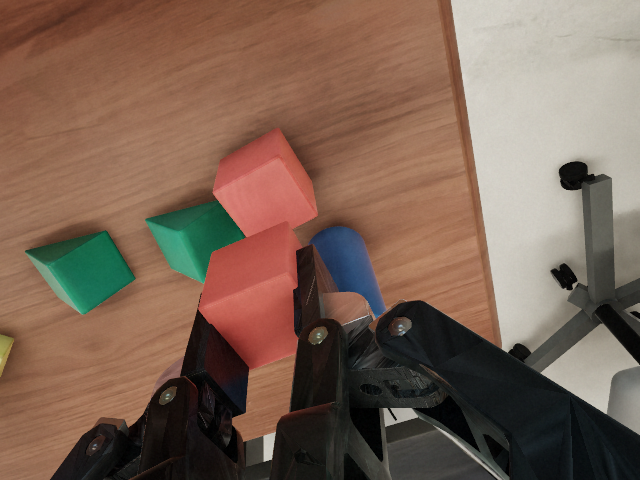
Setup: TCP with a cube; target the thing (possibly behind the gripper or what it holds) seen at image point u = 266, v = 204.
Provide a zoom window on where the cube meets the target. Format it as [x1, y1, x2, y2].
[140, 110, 390, 360]
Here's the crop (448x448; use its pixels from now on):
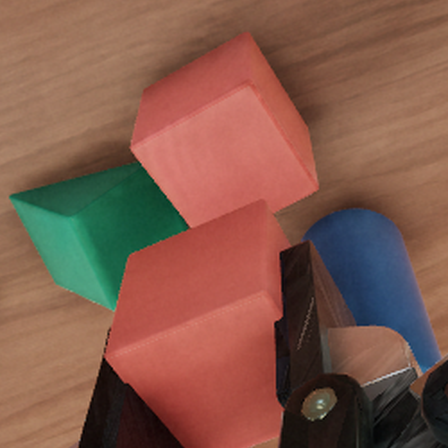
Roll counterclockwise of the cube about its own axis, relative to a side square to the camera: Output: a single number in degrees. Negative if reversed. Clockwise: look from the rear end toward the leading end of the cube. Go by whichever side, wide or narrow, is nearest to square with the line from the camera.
+27
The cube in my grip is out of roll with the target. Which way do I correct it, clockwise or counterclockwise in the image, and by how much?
Counterclockwise, by 5°.
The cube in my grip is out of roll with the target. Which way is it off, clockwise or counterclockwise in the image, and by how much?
Clockwise, by 5°.
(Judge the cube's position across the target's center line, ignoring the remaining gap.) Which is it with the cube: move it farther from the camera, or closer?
Move it closer to the camera, 12 mm.
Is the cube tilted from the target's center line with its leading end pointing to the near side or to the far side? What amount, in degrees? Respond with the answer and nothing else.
far side, 1°
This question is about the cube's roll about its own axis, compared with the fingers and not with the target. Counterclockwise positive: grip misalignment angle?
-2°
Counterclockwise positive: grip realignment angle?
+2°
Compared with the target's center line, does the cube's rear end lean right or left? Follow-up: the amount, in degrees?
left, 1°
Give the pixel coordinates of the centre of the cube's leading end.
(230, 282)
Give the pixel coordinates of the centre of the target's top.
(227, 170)
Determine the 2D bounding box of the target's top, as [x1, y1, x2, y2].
[126, 79, 321, 250]
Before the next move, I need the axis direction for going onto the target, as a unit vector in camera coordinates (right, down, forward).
[-0.10, -0.55, 0.83]
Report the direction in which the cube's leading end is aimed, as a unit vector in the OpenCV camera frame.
[-0.09, -0.54, 0.84]
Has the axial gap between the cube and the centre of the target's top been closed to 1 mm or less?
no
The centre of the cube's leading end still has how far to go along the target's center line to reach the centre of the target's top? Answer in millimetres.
24 mm
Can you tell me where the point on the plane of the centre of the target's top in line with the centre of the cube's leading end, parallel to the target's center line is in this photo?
(230, 218)
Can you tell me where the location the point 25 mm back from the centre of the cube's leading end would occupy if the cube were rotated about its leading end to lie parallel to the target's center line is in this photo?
(231, 372)
